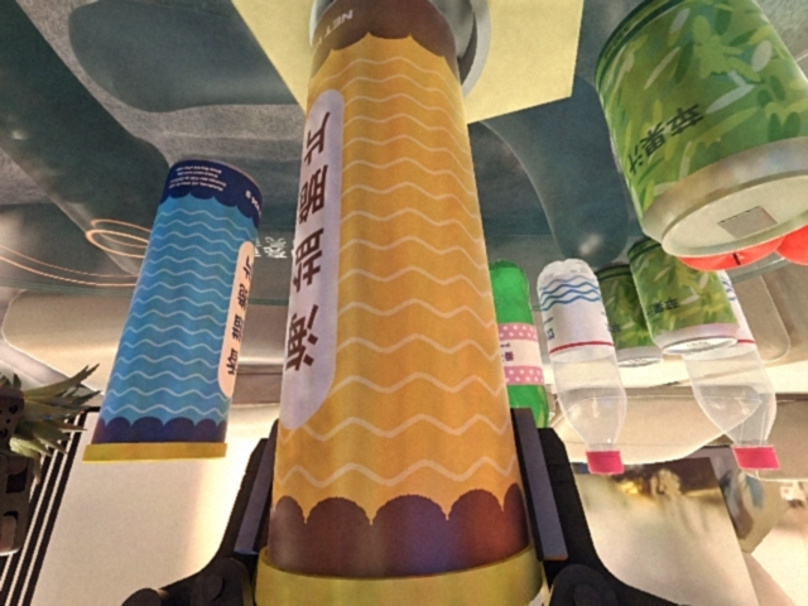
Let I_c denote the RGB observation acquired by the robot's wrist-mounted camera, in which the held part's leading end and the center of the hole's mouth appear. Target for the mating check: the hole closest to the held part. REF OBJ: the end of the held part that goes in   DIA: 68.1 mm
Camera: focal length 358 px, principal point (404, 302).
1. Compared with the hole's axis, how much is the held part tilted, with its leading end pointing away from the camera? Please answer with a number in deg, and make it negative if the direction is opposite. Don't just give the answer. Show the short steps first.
If it were straight, the held part would be seen about 34° from end-on
It's seen about 34° from end-on
Its tail end leans 34 - 34 = 0°
So: 0
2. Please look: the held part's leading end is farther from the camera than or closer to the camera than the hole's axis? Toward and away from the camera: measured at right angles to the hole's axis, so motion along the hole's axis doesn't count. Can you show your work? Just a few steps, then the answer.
Leading end at (384, 66), hole at (400, 52)
Gap along the axis ≈ 2.3 mm
Pushed straight in, it lands at (384, 63)
Its miss has a component of 10.8 px farther from the camera
Scale that way ≈ 2.14 px/mm
Offset = 10.8 / 2.14 = 5.0 mm
So: Farther
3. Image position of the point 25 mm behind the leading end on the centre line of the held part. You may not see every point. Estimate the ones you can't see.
(385, 103)
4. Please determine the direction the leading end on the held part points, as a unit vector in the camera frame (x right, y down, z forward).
[-0.04, -0.92, 0.39]
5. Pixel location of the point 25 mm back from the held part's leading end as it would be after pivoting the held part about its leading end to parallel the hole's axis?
(384, 103)
